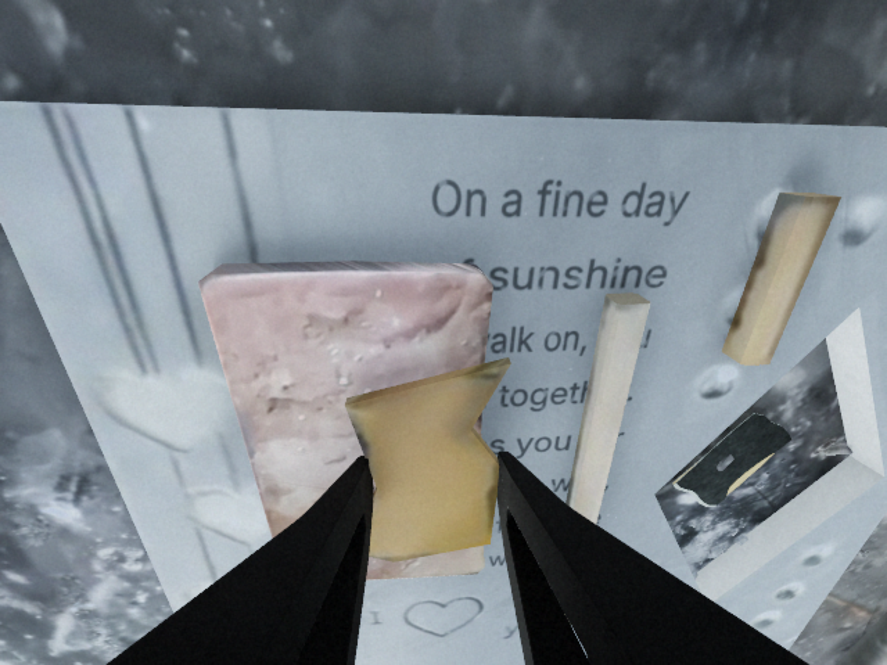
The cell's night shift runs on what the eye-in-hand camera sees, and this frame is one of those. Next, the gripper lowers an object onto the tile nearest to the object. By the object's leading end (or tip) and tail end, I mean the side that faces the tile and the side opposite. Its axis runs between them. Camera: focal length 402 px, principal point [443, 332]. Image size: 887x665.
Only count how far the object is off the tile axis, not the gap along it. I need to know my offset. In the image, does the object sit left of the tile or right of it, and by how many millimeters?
Right of it, 13.5 mm
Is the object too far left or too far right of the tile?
right
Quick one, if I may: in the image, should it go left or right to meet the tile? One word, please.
left
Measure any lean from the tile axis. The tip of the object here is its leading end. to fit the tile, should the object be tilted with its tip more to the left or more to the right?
left
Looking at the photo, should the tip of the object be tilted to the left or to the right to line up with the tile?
To the left.
